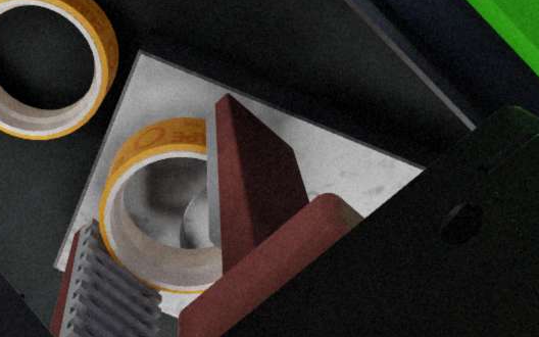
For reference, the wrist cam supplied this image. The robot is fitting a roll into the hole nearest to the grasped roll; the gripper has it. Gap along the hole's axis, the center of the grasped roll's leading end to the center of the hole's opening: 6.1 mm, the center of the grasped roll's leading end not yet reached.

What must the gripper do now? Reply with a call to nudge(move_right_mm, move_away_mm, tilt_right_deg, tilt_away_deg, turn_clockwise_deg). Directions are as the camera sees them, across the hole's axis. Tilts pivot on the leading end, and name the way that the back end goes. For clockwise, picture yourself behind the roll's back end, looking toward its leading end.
nudge(16.9, 13.0, -3, -2, 0)
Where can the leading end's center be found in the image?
x=188, y=189
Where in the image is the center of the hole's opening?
x=258, y=242
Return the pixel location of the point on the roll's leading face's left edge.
x=108, y=177
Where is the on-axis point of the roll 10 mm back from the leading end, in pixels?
x=185, y=214
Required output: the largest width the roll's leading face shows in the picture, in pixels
161 px
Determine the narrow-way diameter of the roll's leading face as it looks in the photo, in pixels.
141 px
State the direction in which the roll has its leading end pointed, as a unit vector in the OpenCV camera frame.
[0.05, -0.35, 0.94]
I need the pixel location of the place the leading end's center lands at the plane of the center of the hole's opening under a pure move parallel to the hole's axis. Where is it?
x=191, y=176
